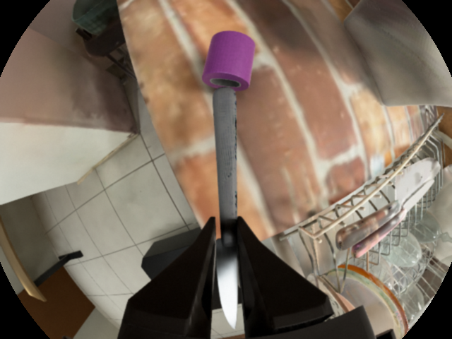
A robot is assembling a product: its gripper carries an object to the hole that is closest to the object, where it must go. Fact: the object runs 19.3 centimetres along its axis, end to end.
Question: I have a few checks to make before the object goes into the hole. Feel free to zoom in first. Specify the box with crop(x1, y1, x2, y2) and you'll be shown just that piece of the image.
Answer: crop(170, 60, 280, 170)
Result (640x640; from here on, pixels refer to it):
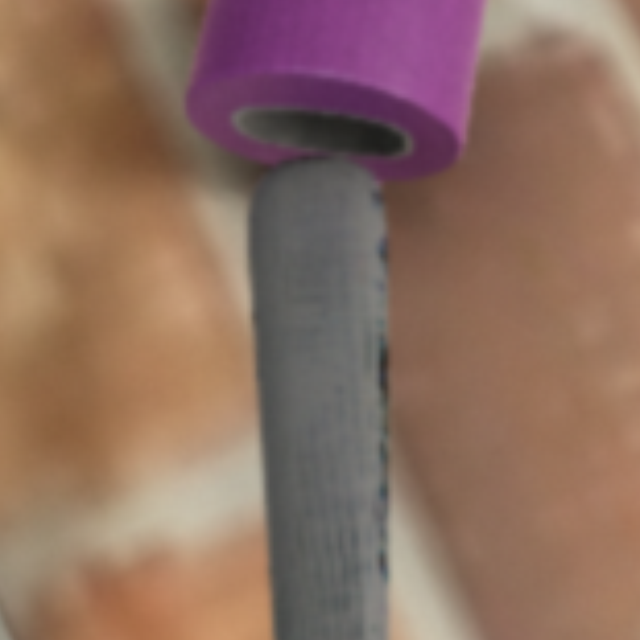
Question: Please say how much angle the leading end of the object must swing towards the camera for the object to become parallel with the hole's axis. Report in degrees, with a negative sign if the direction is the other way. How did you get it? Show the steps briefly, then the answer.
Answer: If it were straight, the object would be seen about 70° from end-on
It's seen about 62° from end-on
Its tail end leans 70 - 62 = 8° nearer to the camera, so its leading end points further from the camera
Answer: +8
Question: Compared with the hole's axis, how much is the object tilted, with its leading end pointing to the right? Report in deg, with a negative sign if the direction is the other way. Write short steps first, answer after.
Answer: Leading end at (314, 163)
30 mm back along its center line: (323, 417)
If it were straight, that would be at (268, 419)
The difference has a component of 53.2 px to the right
At about 9.42 px/mm, that's 53.2 / 9.42 = 5.6 mm
Its tail end leans asin(5.6 / 30) = 11° that way, so its leading end points to the left
Answer: -11
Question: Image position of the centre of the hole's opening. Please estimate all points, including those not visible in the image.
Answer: (322, 132)
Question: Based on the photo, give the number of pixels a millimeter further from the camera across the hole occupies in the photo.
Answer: 3.1
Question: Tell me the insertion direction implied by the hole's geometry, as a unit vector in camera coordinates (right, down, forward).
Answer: [0.17, -0.98, -0.13]
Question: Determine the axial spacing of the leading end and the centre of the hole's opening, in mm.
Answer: 4.1 mm
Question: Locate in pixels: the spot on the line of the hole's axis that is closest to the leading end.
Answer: (316, 164)
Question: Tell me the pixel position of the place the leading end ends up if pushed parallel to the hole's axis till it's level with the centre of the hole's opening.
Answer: (321, 131)
